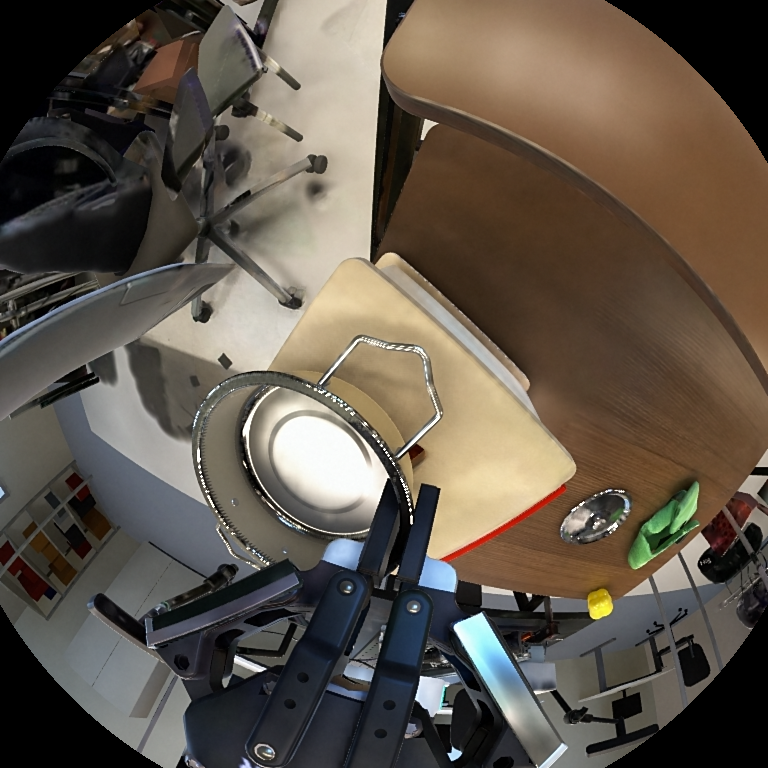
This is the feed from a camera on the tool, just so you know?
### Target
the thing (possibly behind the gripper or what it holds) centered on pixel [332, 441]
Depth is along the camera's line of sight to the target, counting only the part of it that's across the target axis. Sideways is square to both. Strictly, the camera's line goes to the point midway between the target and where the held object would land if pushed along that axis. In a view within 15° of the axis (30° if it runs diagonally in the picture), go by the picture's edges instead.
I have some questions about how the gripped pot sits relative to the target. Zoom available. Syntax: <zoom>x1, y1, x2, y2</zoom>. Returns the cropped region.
<zoom>140, 170, 610, 640</zoom>
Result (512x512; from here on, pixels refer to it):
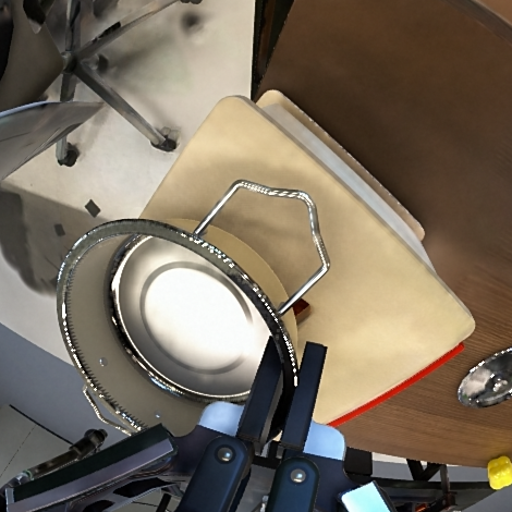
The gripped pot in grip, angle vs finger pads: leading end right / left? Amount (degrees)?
0 degrees
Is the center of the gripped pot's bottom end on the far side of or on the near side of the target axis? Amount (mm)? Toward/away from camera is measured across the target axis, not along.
5.4 mm to the far side
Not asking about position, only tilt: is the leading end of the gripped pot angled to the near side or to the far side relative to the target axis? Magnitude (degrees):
8 degrees to the far side
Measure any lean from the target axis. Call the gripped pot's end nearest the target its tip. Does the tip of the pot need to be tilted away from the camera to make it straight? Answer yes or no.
no
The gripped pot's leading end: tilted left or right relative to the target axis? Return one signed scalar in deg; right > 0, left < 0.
10
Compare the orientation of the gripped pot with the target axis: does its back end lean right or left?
left
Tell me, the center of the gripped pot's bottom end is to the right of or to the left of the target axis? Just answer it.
left
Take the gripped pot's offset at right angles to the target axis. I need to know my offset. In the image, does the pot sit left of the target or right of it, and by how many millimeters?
Left of it, 0.9 mm
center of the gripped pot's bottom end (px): [193, 321]
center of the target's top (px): [209, 296]
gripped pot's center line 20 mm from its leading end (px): [170, 345]
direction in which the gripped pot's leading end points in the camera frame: [0.25, -0.22, 0.94]
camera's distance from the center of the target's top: 14.8 cm
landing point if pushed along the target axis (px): [203, 303]
